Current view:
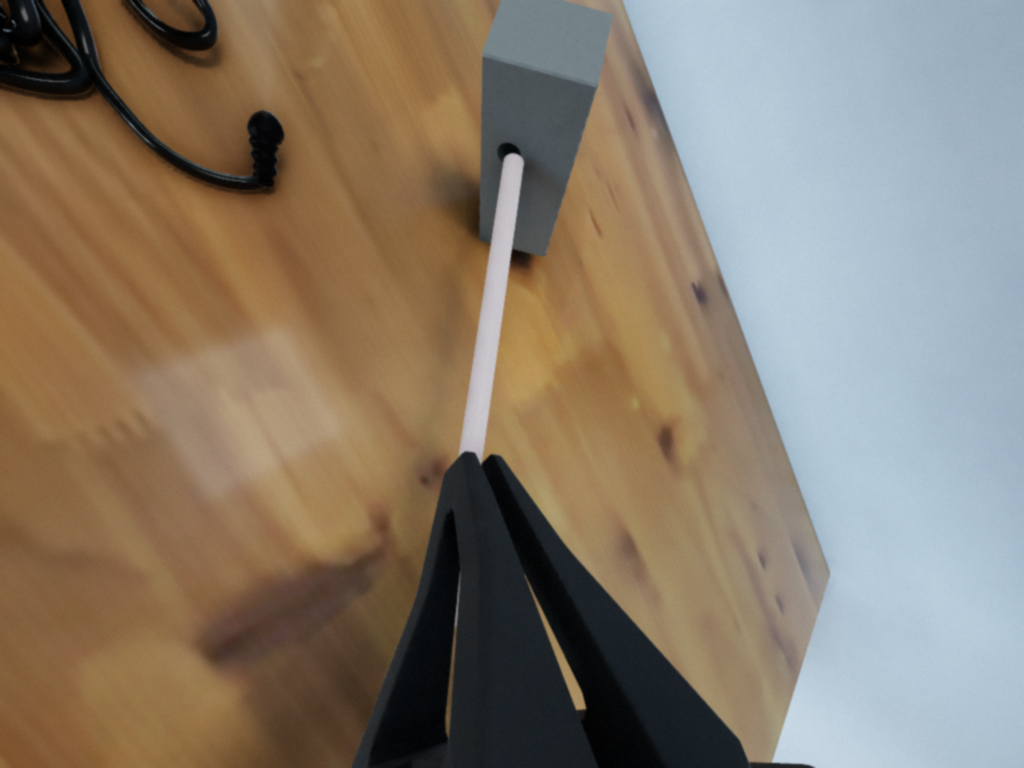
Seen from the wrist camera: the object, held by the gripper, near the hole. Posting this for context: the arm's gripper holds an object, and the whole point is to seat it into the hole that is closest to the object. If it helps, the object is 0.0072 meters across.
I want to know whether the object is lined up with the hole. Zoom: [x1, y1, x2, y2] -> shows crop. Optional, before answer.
[440, 100, 560, 220]
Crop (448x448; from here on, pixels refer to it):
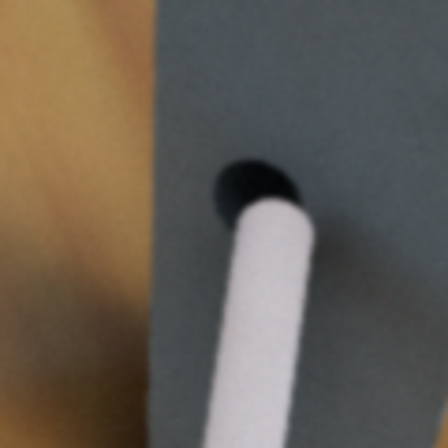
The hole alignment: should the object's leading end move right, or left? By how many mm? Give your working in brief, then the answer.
Leading end at [276, 226], hole at [257, 202]
Gap along the axis ≈ 3.6 mm
Pushed straight in, it lands at [284, 198]
Its miss has a component of 24.2 px right
Scale that way ≈ 10.59 px/mm
Offset = 24.2 / 10.59 = 2.3 mm
Final answer: Left, 2.3 mm
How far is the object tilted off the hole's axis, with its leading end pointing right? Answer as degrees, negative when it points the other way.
-6
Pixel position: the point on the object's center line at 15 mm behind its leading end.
[255, 365]
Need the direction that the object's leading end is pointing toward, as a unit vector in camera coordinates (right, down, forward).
[0.13, -0.98, 0.18]
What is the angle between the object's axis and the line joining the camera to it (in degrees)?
48 deg
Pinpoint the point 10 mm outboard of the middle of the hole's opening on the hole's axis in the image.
[234, 282]
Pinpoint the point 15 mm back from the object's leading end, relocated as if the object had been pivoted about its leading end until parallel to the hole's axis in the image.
[241, 350]
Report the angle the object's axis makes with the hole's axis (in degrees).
8 deg
